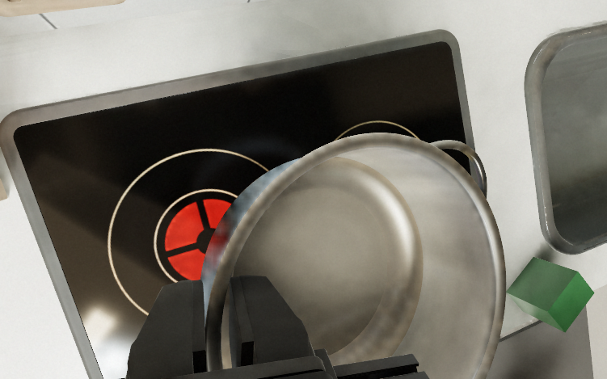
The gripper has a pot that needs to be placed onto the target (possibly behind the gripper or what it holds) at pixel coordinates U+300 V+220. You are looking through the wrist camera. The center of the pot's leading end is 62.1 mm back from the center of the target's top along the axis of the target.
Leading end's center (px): [317, 274]
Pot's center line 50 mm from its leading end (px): [382, 308]
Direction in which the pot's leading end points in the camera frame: [-0.44, -0.03, 0.90]
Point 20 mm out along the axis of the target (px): [310, 227]
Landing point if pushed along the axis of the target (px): [285, 241]

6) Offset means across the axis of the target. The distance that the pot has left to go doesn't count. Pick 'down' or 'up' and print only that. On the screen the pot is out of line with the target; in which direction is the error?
down

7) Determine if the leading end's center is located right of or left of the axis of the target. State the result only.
Left

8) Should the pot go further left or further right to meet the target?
right

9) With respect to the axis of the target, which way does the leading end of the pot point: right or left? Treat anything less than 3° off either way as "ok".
Left

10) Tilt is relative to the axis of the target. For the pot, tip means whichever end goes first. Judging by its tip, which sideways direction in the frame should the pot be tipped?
Right

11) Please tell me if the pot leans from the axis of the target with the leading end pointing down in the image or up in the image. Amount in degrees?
Down, 3.9°

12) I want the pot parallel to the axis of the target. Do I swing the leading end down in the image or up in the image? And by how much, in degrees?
Up, 3.9°
